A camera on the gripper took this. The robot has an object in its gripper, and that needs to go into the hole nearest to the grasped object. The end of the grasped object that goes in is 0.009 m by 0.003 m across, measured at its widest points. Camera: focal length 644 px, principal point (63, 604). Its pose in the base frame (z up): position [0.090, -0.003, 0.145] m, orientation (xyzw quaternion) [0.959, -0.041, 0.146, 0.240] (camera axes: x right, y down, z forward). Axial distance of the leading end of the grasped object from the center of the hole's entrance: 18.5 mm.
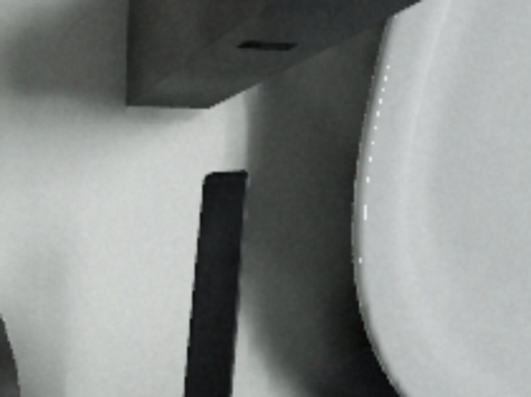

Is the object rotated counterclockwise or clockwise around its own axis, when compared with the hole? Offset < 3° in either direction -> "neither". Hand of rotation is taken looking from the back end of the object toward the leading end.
Counterclockwise

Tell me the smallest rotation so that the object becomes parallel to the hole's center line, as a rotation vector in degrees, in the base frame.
[3, 0, 2]

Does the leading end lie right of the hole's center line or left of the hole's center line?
Left

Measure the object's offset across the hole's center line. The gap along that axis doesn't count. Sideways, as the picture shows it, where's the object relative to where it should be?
Too far left

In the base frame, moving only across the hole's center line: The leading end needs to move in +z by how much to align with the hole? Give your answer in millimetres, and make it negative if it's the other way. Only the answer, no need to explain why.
1.0
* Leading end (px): (226, 171)
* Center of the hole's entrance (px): (267, 46)
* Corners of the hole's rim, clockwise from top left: (234, 48), (245, 40), (300, 43), (287, 50)
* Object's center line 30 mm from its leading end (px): (212, 342)
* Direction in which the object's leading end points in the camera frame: [0.00, -0.91, -0.41]
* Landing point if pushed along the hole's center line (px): (238, 45)
